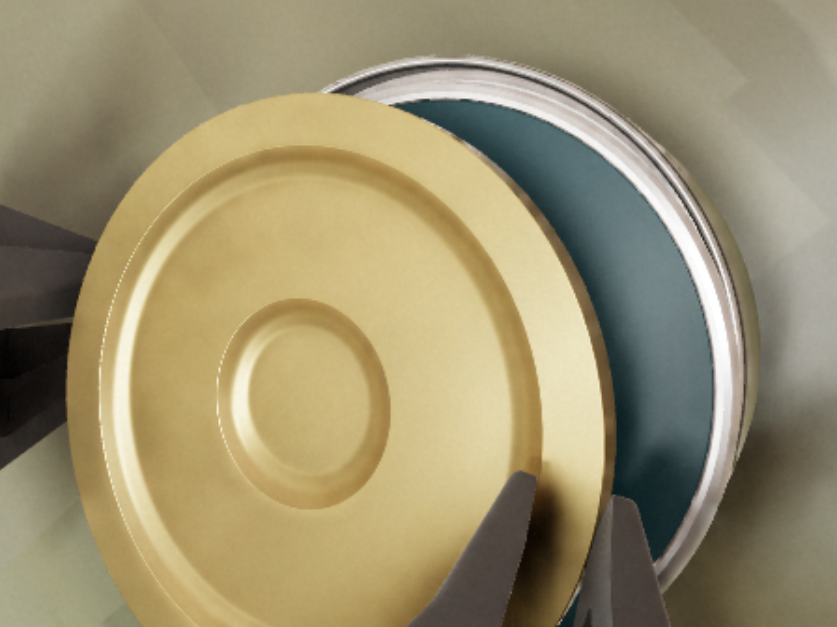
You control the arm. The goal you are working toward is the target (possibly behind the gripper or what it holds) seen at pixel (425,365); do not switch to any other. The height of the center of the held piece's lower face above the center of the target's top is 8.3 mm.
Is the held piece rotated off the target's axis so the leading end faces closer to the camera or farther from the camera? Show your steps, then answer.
If it were straight, the held piece would be seen about 30° from end-on
It's seen about 33° from end-on
Its back end leans 33 - 30 = 3° farther from the camera, so its leading end points closer to the camera
So: Closer

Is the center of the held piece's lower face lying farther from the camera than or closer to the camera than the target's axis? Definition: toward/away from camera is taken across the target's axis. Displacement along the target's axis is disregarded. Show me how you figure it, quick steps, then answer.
Leading end at [316, 398], target at [425, 365]
Gap along the axis ≈ 8.3 mm
Pushed straight on, it lands at [336, 392]
Its miss has a component of 92.5 px farther from the camera
Scale that way ≈ 4.78 px/mm
Offset = 92.5 / 4.78 = 19.4 mm
So: Farther

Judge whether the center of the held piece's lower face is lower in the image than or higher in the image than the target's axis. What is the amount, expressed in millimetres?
Lower, 0.8 mm

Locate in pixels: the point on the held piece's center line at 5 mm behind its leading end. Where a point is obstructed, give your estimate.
[301, 401]

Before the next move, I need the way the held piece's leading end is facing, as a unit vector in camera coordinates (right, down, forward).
[0.50, 0.07, 0.86]

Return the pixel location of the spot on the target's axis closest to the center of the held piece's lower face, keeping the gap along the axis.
[407, 369]
